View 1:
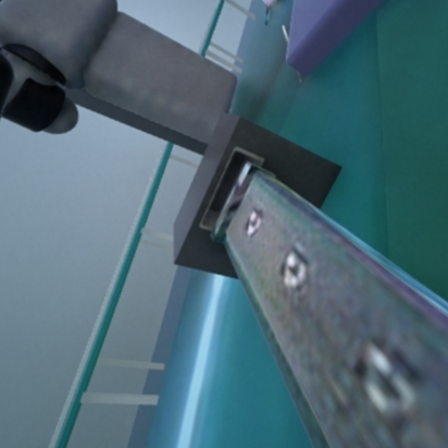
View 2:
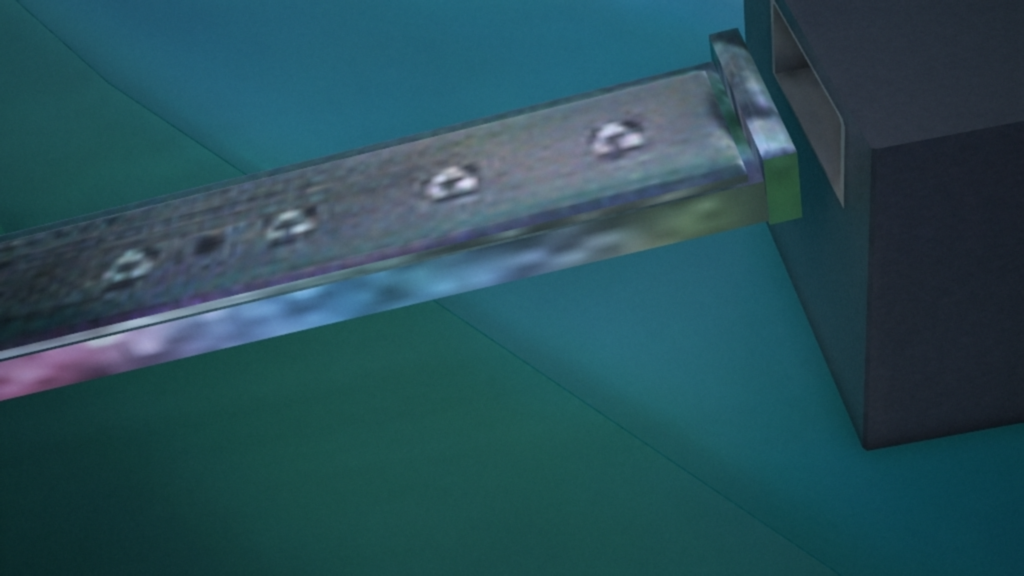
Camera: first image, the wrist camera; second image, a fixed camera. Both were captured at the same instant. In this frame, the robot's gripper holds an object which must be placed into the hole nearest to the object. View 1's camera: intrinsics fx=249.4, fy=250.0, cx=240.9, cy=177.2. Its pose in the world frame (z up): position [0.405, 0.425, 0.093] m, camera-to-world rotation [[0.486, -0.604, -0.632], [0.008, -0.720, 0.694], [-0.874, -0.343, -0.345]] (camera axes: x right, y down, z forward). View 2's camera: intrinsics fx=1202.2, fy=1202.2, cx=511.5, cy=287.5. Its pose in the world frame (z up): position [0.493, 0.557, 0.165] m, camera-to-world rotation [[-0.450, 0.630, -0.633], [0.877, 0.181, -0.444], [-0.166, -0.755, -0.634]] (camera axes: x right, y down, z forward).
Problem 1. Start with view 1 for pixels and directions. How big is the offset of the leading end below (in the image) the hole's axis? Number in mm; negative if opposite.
3.4
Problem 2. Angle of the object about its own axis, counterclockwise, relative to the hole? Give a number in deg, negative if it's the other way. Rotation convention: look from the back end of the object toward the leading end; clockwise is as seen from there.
-2
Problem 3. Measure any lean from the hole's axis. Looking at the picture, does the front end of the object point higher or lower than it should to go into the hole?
higher
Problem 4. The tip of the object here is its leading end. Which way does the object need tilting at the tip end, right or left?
Right
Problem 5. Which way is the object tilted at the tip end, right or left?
Left
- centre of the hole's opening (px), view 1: [231, 193]
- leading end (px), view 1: [240, 203]
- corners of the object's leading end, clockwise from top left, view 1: [246, 160], [271, 172], [234, 242], [209, 234]
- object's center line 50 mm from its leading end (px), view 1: [290, 270]
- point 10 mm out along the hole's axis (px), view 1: [236, 200]
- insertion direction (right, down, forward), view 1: [-0.25, -0.28, 0.92]
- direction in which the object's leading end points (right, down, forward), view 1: [-0.30, -0.31, 0.90]
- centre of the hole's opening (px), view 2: [804, 94]
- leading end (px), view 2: [768, 116]
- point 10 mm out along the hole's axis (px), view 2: [746, 106]
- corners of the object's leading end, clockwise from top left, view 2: [737, 24], [796, 148], [802, 217], [744, 89]
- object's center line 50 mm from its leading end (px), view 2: [488, 183]
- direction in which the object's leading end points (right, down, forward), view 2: [0.97, -0.23, -0.08]
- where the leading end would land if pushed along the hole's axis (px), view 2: [802, 109]
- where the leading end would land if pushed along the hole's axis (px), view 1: [237, 199]
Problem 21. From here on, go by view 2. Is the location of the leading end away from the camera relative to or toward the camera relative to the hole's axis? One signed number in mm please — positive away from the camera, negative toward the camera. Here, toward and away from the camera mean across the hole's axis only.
3.7
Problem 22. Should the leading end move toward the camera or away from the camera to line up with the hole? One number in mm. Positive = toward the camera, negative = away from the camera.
3.7
